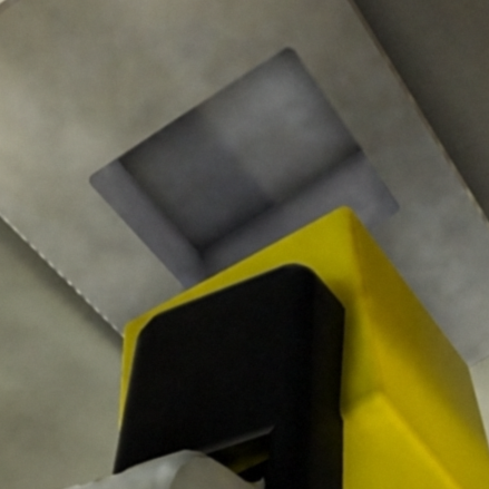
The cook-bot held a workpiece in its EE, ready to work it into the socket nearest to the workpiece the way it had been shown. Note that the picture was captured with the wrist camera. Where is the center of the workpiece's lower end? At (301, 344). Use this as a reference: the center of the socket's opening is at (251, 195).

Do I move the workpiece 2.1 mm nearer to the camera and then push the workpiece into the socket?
No. Tilt the workpiece's back end 8.6° to the right, pivoting on its leading end. Then make that move, and push it straight in.

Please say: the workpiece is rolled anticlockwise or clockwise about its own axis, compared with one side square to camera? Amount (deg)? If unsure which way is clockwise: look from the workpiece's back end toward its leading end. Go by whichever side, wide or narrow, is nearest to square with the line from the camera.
Anticlockwise, 27.1°
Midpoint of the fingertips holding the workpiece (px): (332, 392)
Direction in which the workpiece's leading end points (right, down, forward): [-0.09, -0.66, 0.74]
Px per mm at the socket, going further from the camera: 6.1
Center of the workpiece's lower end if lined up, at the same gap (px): (299, 331)
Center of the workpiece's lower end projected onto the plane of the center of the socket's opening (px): (253, 207)
